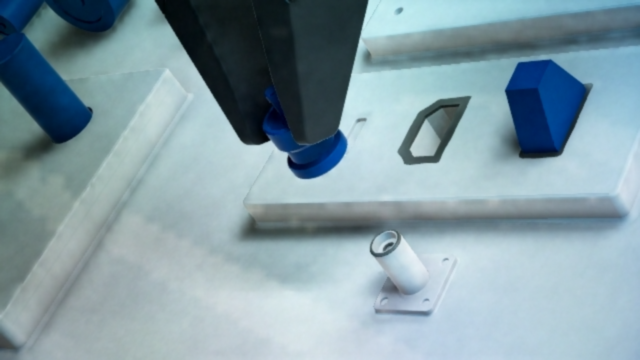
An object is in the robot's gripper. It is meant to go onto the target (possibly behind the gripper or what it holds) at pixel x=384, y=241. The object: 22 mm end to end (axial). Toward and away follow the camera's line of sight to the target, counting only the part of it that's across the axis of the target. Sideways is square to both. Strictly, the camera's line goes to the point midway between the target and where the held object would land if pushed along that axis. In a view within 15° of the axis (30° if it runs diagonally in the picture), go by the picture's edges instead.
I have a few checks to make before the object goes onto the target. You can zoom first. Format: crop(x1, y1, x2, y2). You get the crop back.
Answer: crop(230, 60, 470, 300)
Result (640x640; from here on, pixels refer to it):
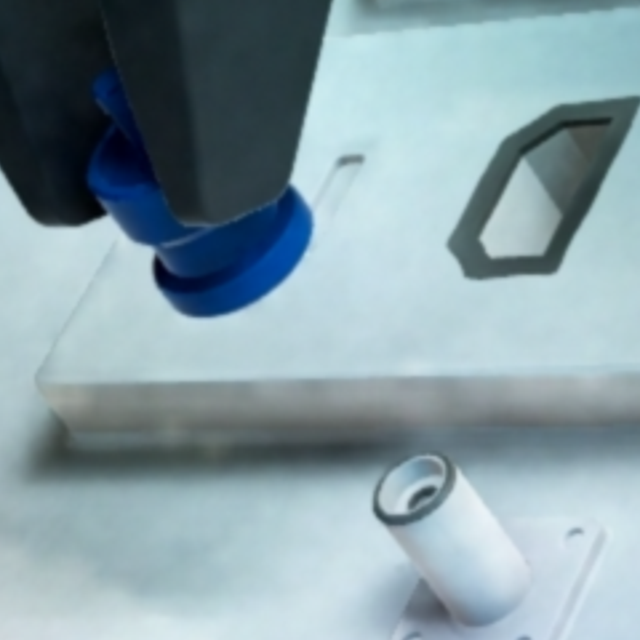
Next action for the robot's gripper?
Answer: Move the object 5.4 mm towards the camera. Then guide it straight on.
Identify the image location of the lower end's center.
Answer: [242, 259]
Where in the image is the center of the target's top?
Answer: [411, 484]
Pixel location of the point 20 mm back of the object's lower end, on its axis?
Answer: [121, 95]
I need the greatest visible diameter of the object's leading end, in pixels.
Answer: 170 px
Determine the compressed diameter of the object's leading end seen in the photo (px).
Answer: 91 px
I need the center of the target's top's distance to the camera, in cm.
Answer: 32.7 cm
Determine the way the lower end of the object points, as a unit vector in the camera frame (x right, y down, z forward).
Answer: [0.50, 0.67, 0.55]
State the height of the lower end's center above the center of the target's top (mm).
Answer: 26.2 mm
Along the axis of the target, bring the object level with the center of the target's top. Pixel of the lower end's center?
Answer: [389, 456]
